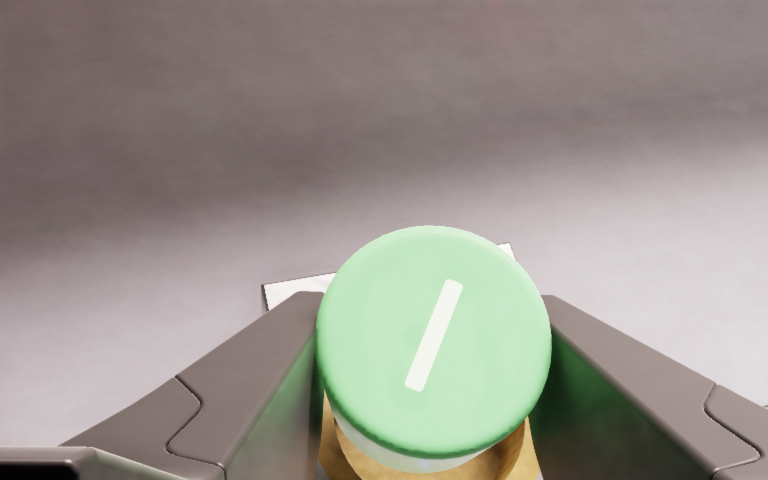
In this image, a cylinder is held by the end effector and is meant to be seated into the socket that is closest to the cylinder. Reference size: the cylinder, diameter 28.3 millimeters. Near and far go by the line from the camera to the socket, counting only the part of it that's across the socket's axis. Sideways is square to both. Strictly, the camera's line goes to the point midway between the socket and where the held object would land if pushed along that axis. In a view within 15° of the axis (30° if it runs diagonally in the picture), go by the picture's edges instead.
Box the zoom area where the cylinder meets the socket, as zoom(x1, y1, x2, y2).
zoom(200, 90, 590, 480)
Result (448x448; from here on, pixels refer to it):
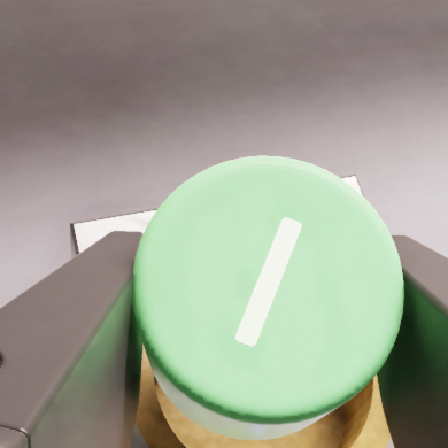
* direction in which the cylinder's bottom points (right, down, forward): [-0.02, 0.34, 0.94]
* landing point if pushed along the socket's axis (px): (235, 366)
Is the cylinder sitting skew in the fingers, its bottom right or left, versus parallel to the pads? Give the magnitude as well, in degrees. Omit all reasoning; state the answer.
right, 0.3 deg
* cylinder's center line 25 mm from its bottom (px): (266, 287)
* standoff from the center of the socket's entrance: 15.4 mm
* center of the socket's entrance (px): (264, 369)
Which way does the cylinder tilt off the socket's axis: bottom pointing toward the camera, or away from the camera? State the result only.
away
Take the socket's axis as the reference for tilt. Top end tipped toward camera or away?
toward
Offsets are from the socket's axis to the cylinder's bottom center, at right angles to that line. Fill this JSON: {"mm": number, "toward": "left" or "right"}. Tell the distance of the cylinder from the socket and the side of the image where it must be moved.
{"mm": 3.9, "toward": "right"}
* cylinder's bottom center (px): (252, 329)
